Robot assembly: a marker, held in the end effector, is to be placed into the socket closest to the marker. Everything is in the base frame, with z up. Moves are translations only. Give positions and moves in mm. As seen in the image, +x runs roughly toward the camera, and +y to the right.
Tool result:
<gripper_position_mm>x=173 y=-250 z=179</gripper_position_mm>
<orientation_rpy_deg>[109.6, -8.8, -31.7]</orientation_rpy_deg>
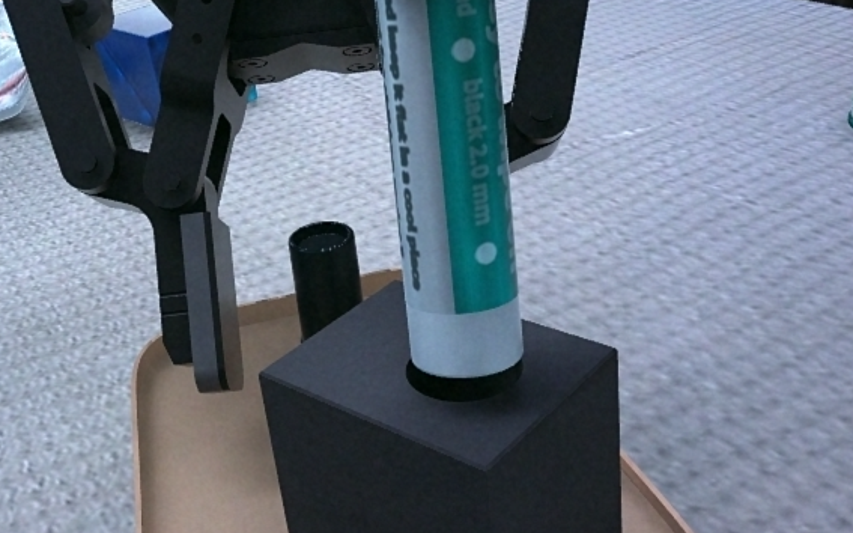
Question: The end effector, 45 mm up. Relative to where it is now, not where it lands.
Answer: x=0 y=0 z=45

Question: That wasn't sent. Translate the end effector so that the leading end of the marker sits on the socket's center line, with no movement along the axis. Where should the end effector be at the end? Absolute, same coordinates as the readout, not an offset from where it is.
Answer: x=169 y=-251 z=179
